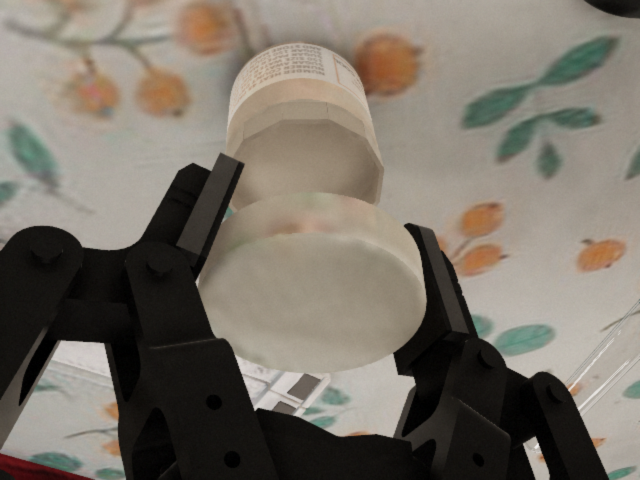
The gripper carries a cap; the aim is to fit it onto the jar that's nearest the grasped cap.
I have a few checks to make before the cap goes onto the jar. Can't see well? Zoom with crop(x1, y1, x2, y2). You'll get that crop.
crop(100, 0, 480, 380)
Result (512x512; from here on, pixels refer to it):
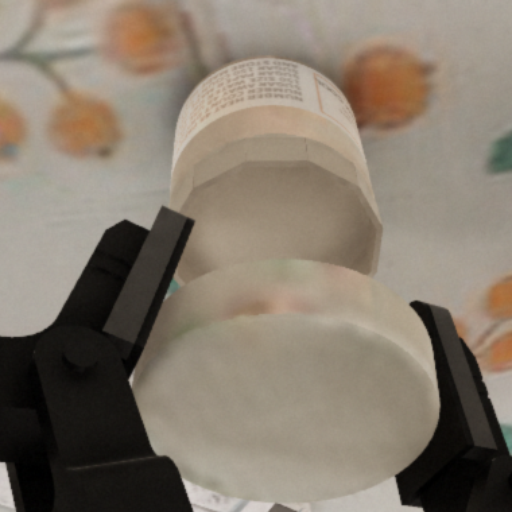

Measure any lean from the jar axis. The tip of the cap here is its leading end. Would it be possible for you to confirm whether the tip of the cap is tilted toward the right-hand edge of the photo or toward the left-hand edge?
It is tilted toward the right-hand edge.

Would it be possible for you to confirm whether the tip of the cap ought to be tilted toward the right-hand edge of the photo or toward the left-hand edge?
It ought to be tilted toward the left-hand edge.

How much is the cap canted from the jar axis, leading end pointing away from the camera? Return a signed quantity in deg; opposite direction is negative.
-1
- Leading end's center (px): (285, 369)
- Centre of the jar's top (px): (275, 252)
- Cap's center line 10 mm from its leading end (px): (285, 411)
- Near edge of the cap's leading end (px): (276, 257)
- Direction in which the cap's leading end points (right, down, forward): [0.00, -0.71, 0.70]
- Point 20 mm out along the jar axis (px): (280, 313)
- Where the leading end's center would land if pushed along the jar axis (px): (276, 250)
